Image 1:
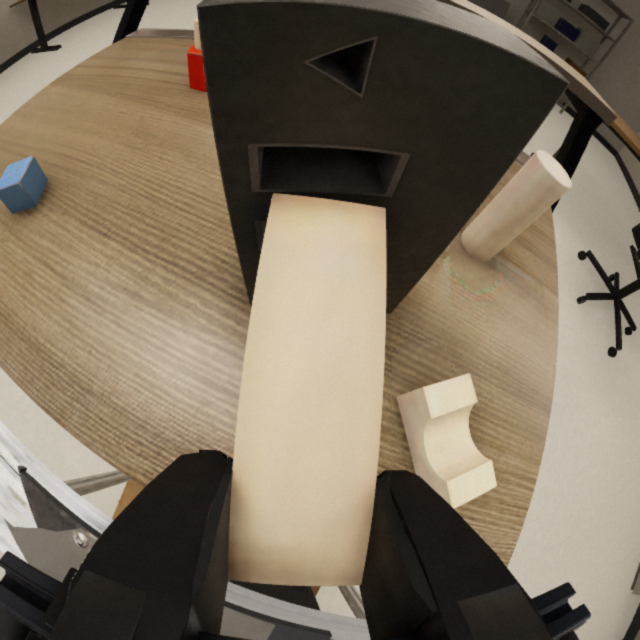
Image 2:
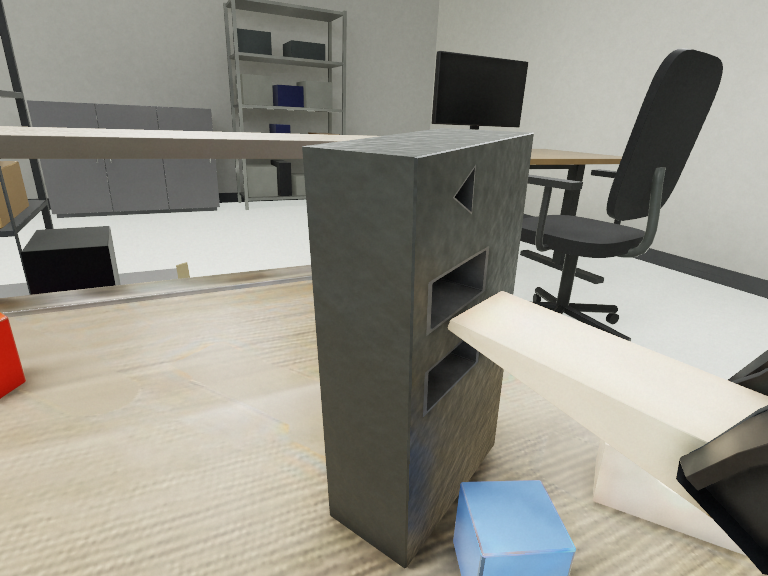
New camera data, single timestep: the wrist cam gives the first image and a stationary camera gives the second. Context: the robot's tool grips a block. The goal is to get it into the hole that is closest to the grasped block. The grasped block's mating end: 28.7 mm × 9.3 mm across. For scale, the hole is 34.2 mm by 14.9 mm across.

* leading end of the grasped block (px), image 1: (329, 200)
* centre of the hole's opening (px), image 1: (327, 170)
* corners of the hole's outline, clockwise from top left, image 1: (257, 146), (401, 155), (385, 194), (259, 189)
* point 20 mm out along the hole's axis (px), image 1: (334, 233)
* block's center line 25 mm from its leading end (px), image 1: (320, 293)
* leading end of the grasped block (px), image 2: (475, 307)
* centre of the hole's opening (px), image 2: (460, 287)
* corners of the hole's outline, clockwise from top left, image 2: (432, 282), (486, 249), (482, 290), (430, 330)
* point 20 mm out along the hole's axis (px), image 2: (523, 304)
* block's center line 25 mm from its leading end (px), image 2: (549, 347)
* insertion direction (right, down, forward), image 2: [-0.80, -0.24, 0.55]
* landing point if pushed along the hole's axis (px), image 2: (460, 303)
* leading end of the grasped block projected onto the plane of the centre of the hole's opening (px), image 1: (328, 186)
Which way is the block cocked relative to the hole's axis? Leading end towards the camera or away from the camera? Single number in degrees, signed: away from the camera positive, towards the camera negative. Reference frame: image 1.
-7
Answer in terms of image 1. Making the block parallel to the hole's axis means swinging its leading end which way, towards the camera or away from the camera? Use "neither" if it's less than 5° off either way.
away
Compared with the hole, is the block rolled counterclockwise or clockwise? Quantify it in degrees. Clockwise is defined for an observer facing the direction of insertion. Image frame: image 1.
1° clockwise
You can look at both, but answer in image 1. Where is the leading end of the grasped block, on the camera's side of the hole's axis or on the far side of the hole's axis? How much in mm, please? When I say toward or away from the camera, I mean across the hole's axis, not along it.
6.0 mm to the far side
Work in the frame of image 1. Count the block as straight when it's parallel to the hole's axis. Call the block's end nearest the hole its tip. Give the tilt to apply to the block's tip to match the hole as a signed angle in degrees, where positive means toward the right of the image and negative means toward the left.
-9°
